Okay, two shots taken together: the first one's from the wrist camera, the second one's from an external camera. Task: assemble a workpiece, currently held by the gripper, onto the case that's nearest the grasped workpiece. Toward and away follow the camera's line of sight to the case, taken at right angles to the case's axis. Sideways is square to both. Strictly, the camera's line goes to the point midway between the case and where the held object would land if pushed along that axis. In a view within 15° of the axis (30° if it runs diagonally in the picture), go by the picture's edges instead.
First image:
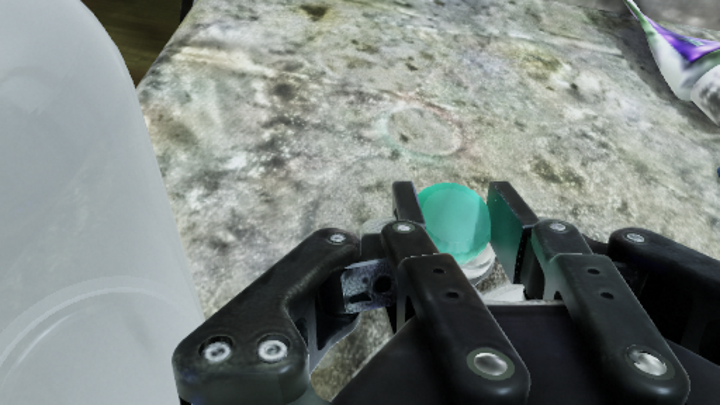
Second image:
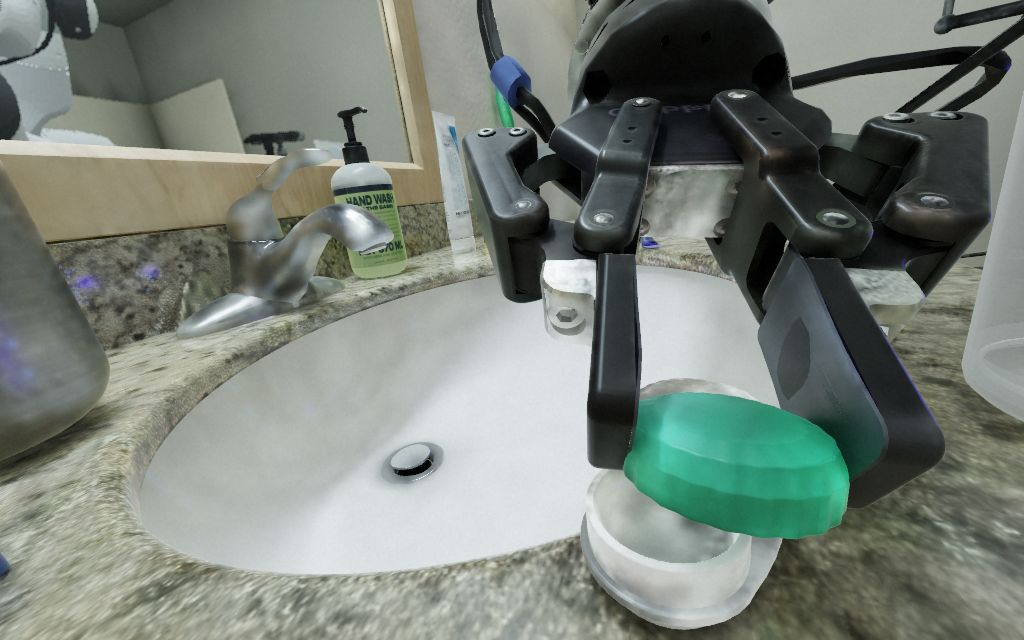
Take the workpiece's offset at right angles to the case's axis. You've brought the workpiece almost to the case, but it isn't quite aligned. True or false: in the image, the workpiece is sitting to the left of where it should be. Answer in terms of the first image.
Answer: True
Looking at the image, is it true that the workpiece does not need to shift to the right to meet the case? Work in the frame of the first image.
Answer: No
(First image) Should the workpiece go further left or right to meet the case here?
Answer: right
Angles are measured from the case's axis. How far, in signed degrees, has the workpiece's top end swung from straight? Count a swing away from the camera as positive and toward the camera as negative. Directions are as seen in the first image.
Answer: -12°
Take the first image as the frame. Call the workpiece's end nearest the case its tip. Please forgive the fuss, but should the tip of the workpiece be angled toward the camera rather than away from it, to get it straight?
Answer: Yes
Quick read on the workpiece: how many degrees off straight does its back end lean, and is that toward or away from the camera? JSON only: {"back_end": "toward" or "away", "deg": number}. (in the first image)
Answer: {"back_end": "toward", "deg": 12}
